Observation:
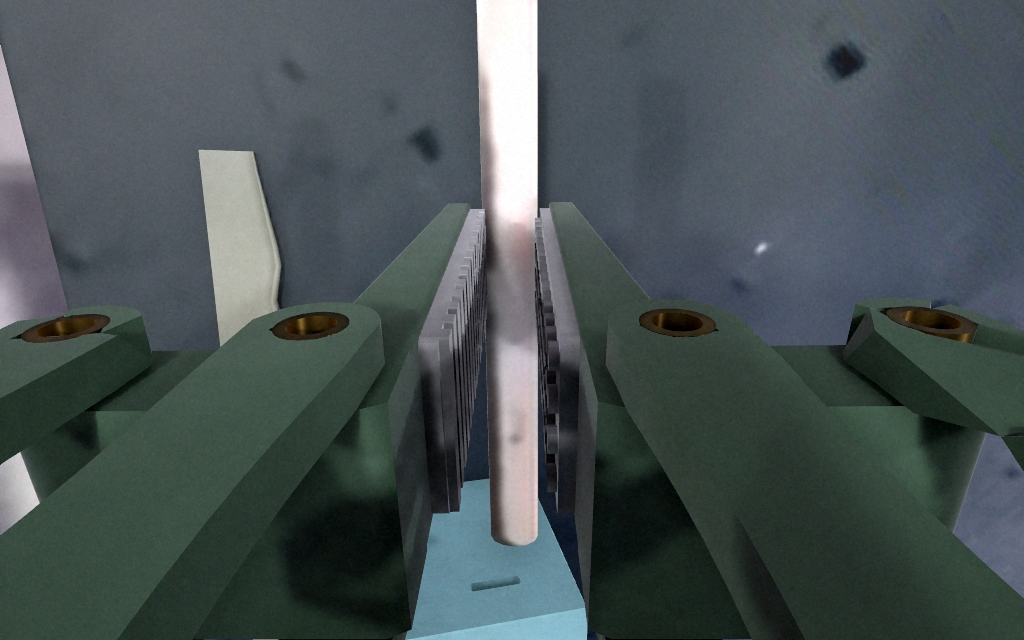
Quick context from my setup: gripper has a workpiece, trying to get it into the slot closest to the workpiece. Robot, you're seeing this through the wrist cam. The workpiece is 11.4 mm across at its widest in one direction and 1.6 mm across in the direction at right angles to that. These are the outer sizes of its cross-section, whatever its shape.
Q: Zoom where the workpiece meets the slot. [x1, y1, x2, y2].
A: [370, 390, 620, 640]
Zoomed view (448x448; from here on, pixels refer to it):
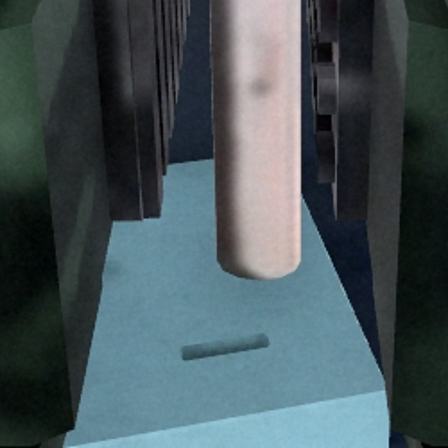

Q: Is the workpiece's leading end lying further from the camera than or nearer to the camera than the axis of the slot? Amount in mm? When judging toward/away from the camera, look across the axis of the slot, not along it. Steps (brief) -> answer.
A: Leading end at (258, 278), slot at (224, 346)
Gap along the axis ≈ 12.9 mm
Pushed straight in, it lands at (259, 355)
Its miss has a component of 10.0 px nearer to the camera
Scale that way ≈ 5.19 px/mm
Offset = 10.0 / 5.19 = 1.9 mm
Final answer: 1.9 mm nearer

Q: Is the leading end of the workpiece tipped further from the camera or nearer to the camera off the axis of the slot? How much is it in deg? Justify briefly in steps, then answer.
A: If it were straight, the workpiece would be seen about 52° from end-on
It's seen about 53° from end-on
Its back end leans 53 - 52 = 1° further from the camera, so its leading end points nearer to the camera
Final answer: 1° nearer

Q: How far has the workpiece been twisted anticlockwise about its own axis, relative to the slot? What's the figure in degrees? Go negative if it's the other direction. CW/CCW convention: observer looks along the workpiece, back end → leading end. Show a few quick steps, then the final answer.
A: Across its leading end, its midline runs from (223, 277) to (294, 278)
Matched to the slot, that would run from (224, 283) to (293, 272)
So it's rolled about 14° clockwise
Final answer: -14

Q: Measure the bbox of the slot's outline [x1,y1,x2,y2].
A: [178, 332, 270, 361]

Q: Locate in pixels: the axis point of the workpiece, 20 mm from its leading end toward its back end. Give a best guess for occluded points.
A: (257, 147)

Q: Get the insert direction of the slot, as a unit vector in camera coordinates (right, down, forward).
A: [0.01, 0.95, 0.30]

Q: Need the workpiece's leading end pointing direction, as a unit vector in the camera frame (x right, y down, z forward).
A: [0.01, 0.96, 0.28]
